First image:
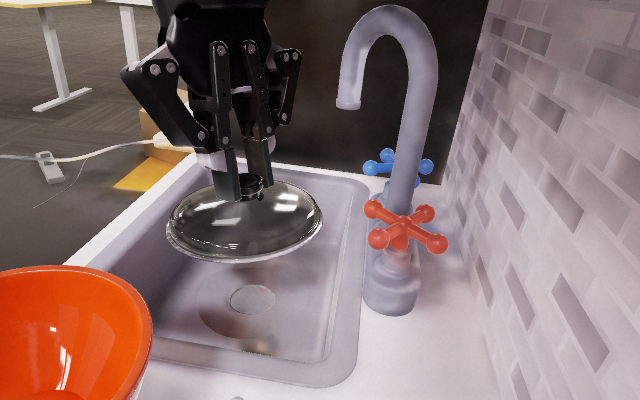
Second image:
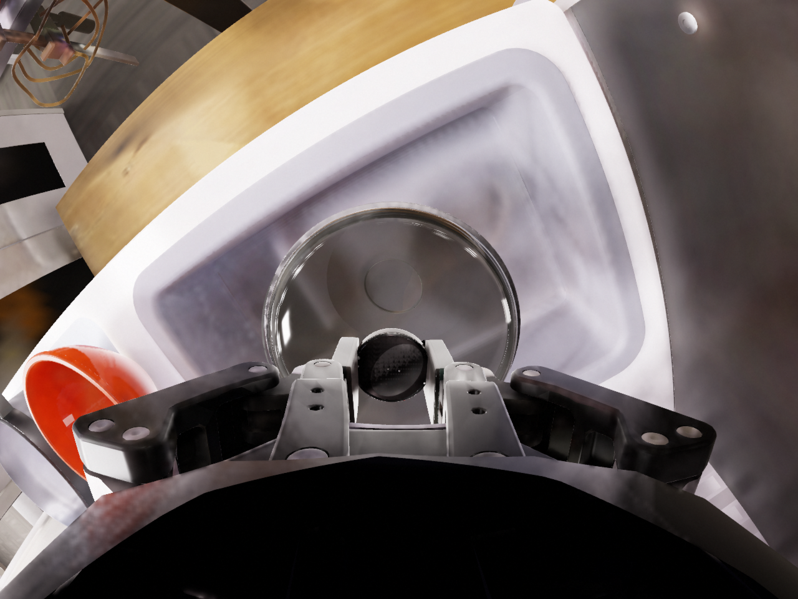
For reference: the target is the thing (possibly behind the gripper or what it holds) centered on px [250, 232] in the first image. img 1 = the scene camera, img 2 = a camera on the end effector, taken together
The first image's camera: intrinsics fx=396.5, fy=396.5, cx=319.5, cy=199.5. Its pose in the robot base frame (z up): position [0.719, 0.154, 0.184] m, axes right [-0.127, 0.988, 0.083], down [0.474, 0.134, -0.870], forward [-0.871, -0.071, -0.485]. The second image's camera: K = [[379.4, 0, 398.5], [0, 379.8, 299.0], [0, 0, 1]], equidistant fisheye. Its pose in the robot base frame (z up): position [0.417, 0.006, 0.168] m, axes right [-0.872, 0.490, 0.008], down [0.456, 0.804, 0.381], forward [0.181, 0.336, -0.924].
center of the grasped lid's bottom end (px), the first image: (247, 221)
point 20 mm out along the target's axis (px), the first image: (250, 211)
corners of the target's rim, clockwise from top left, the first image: (209, 164), (356, 185), (331, 367), (59, 318)
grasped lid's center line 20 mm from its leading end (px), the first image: (245, 198)
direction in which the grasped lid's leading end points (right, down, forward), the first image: [0.00, 0.90, 0.43]
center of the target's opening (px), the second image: (394, 329)
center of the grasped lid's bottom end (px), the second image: (392, 334)
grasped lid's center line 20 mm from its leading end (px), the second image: (391, 352)
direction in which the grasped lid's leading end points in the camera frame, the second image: [-0.01, -0.29, 0.96]
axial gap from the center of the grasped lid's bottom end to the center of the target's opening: 10.4 mm
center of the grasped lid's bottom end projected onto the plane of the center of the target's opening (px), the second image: (392, 324)
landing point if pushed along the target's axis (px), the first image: (247, 231)
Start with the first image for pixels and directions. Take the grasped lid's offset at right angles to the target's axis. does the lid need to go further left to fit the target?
no
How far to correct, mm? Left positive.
-2.8 mm
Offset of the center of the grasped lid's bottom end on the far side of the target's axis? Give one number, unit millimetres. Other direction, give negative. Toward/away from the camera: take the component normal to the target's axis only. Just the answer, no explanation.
1.3
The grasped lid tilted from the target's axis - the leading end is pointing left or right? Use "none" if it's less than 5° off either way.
none
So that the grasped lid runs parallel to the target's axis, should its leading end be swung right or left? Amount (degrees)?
4° left
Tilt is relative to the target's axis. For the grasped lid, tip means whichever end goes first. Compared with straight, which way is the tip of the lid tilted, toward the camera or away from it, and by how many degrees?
Toward the camera, 4°
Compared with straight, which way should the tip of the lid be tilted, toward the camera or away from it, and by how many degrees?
Away from the camera, 4°
